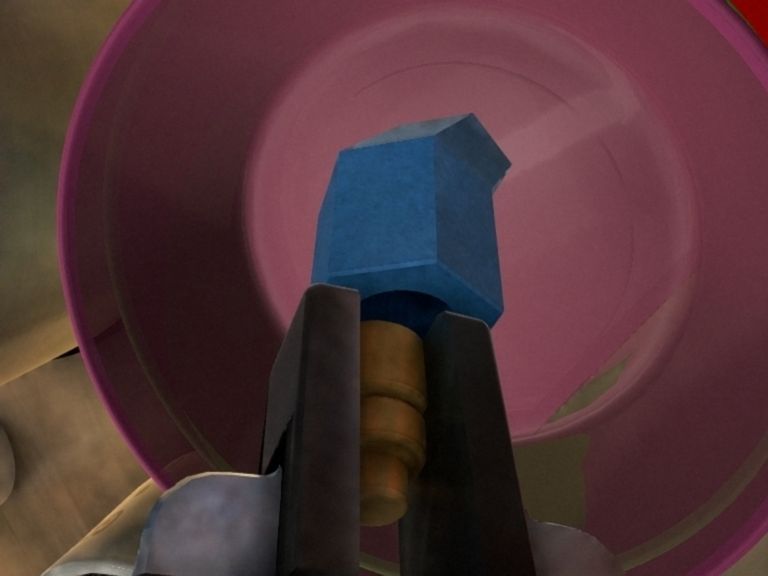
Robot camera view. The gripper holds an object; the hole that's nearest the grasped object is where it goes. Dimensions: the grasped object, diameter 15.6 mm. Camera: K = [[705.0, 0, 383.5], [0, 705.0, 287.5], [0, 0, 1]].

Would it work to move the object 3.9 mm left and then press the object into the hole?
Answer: Not yet. That move goes the wrong way. Swing the object's rear end 8 deg to the far side, pivoting on its leading end. Shift the object 3.9 mm right. Then push it straight in.
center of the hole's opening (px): (401, 325)
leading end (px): (374, 356)
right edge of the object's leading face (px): (428, 356)
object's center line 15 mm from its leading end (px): (373, 445)
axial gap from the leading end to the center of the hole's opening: 5.5 mm
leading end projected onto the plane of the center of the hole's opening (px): (375, 324)
